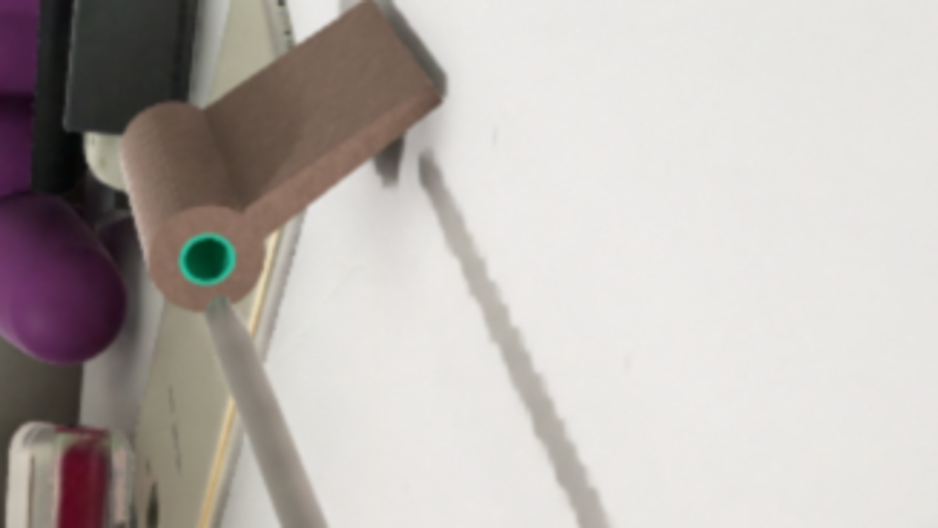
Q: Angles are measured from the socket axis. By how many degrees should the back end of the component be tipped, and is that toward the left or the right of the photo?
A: 2°, toward the left.
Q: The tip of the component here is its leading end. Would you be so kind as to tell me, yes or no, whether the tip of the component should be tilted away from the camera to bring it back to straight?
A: Yes
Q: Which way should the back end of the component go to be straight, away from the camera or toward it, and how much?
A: Toward the camera, 4 degrees.
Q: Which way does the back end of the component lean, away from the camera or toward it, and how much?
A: Away from the camera, 4 degrees.
